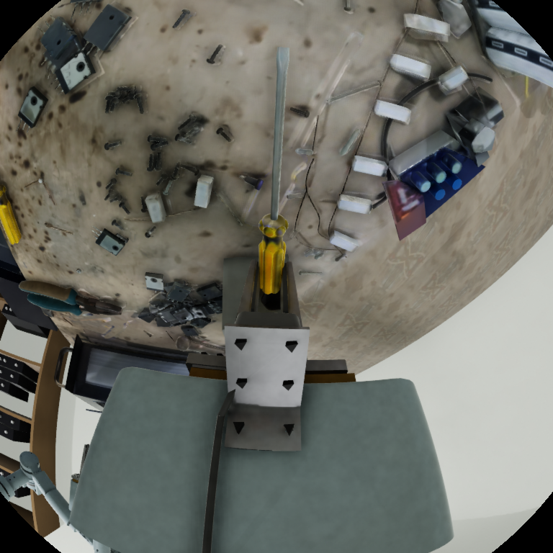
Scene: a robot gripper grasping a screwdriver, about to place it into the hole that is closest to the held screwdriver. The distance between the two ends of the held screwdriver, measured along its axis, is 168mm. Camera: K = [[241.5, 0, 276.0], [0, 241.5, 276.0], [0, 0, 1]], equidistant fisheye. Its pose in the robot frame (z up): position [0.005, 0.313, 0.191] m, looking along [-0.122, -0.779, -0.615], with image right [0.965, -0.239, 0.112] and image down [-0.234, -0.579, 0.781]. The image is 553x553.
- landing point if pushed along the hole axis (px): (270, 293)
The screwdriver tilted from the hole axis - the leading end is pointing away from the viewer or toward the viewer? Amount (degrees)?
toward, 1.0 degrees
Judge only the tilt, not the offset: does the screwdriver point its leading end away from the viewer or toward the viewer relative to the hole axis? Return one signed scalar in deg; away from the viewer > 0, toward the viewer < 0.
-1.0
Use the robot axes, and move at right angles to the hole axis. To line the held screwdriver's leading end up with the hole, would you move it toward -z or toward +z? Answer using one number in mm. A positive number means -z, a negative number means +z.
-6
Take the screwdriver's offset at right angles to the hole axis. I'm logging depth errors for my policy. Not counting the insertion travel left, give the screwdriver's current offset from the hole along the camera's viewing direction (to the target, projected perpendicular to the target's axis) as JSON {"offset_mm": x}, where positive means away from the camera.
{"offset_mm": 6}
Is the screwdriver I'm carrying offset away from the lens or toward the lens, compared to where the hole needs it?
It's offset away from the lens.
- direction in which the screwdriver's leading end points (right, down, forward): [-0.05, 0.63, 0.77]
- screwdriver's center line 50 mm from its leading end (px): (272, 242)
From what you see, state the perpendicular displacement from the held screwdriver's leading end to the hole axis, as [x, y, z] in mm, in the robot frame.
[2.9, -0.8, 6.2]
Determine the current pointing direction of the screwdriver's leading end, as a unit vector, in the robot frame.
[-0.29, -0.96, 0.01]
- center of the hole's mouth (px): (274, 299)
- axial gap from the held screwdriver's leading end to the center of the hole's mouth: 9 mm
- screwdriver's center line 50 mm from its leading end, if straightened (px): (271, 243)
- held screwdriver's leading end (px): (270, 287)
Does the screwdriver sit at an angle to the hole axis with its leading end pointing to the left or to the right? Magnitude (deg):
left, 0.9 degrees
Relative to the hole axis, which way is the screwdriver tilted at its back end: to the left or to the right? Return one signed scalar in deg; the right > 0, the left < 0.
+0.9
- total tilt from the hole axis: 1.3 degrees
